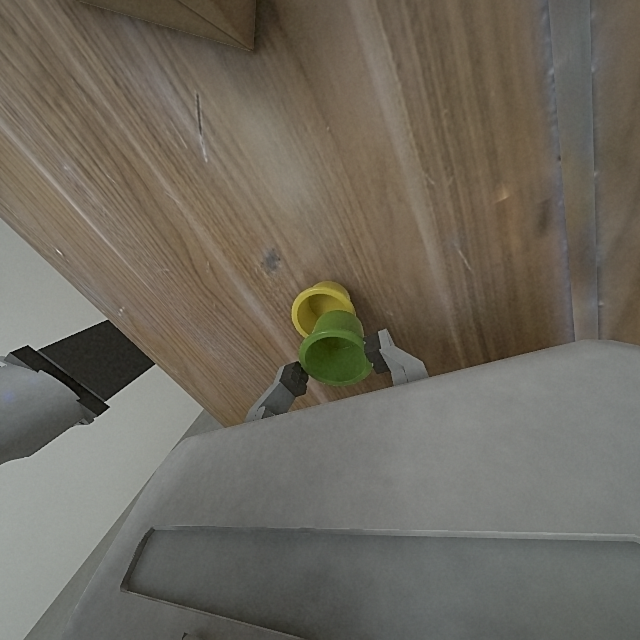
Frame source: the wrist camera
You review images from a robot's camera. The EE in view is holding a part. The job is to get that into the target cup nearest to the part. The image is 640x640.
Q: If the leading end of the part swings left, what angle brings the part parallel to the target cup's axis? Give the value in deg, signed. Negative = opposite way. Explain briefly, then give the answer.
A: Leading end at (338, 330)
30 mm back along its center line: (335, 355)
If it were straight, that would be at (334, 352)
The difference has a component of 2.3 px right
At about 1.44 px/mm, that's 2.3 / 1.44 = 1.6 mm
Its tail end leans asin(1.6 / 30) = 3° that way, so its leading end points left
=> -3
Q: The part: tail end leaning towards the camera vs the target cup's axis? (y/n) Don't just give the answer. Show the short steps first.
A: If it were straight, the part would be seen about 33° from end-on
It's seen about 36° from end-on
Its tail end leans 36 - 33 = 3° away from the camera, so its leading end points towards the camera
=> no
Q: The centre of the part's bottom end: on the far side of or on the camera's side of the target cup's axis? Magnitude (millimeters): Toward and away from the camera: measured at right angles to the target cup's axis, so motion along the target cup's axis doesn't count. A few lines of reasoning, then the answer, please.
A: Leading end at (338, 330), target cup at (322, 318)
Gap along the axis ≈ 4.1 mm
Pushed straight in, it lands at (339, 327)
Its miss has a component of 4.1 px away from the camera
Scale that way ≈ 1.02 px/mm
Offset = 4.1 / 1.02 = 4.0 mm
=> 4.0 mm to the far side
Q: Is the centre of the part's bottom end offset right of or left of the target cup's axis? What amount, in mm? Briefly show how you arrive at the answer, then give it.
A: Leading end at (338, 330), target cup at (322, 318)
Gap along the axis ≈ 4.1 mm
Pushed straight in, it lands at (339, 327)
Its miss has a component of 18.6 px right
Scale that way ≈ 1.19 px/mm
Offset = 18.6 / 1.19 = 15.6 mm
=> 15.6 mm right
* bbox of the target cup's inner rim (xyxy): [297, 293, 349, 340]
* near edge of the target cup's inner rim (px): (328, 294)
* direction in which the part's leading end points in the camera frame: [0.14, -0.54, 0.83]
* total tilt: 4°
